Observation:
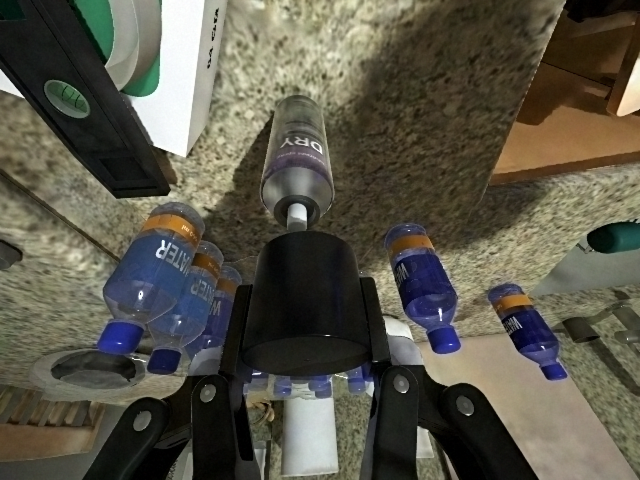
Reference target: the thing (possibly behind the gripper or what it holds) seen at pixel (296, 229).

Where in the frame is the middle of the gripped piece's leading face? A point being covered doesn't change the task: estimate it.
(307, 264)
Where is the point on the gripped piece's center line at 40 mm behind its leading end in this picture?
(307, 342)
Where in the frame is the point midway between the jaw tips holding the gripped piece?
(307, 285)
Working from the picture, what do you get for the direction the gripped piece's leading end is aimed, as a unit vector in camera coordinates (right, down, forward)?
[-0.04, -0.74, 0.67]
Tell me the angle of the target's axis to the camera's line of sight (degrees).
45°
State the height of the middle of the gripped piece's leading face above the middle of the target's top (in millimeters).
27.4 mm
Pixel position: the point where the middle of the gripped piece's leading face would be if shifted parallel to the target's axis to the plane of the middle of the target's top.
(306, 227)
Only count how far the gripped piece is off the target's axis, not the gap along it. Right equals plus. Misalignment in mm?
6.0 mm
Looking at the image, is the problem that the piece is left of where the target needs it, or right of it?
It's right of it.
